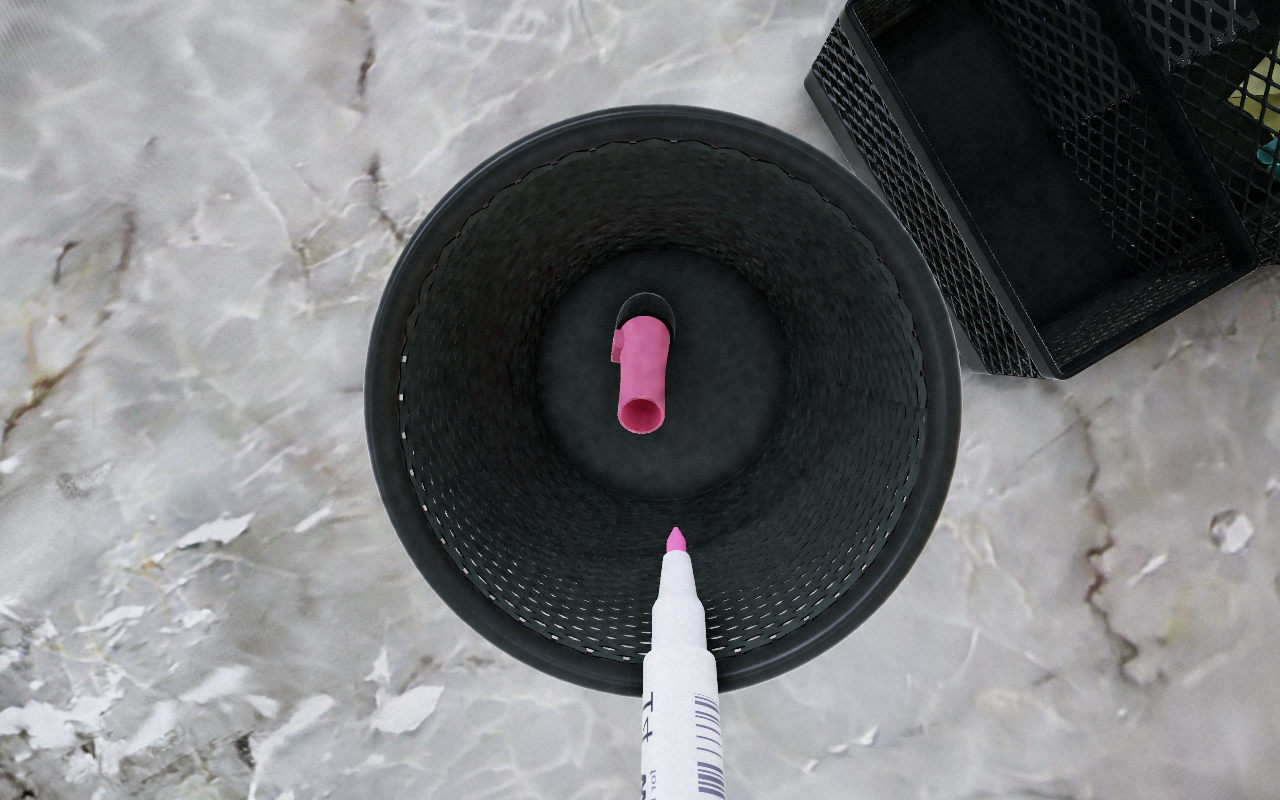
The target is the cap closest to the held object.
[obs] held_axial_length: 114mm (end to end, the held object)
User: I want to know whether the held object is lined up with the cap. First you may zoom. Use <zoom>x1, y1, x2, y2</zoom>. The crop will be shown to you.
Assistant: <zoom>470, 350, 830, 710</zoom>
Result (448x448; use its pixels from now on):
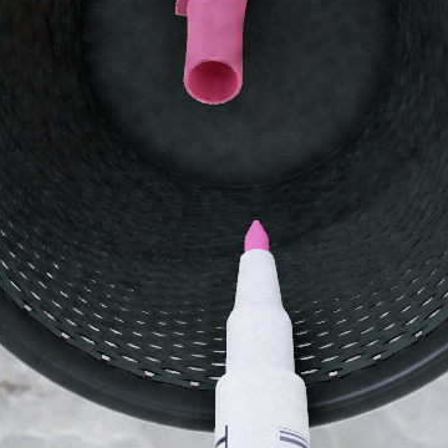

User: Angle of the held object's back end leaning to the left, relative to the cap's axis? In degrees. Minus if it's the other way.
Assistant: -0.1

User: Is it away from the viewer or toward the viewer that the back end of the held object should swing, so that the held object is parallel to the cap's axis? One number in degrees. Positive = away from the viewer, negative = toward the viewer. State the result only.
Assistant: -6.6

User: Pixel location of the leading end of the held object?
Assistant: (256, 221)

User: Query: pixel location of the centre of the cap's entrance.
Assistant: (213, 81)

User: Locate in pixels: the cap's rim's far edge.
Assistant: (213, 101)

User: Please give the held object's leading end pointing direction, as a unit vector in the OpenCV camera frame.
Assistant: [0.02, -0.66, 0.75]

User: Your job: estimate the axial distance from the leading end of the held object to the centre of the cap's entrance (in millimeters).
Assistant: 34.2 mm

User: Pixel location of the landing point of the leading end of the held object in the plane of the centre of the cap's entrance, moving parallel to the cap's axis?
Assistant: (251, 81)
